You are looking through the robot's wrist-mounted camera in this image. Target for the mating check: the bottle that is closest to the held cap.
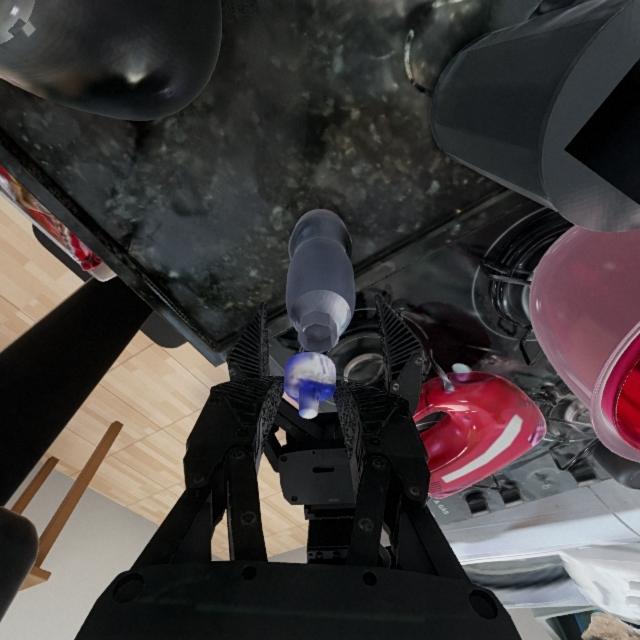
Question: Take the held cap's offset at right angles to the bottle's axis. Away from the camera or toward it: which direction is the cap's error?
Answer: Away from the camera.
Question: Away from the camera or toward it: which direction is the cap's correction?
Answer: Toward the camera.
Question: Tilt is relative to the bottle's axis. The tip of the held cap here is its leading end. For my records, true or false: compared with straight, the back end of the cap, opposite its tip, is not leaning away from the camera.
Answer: False
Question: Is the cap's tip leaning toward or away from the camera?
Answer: It's leaning toward the camera.
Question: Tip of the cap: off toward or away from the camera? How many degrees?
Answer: Toward, 8°
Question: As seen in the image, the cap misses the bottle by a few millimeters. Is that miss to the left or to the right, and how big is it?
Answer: To the left, 3.8 mm
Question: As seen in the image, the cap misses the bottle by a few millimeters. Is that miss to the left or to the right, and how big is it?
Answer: To the left, 3.8 mm
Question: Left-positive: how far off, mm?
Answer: 3.8 mm
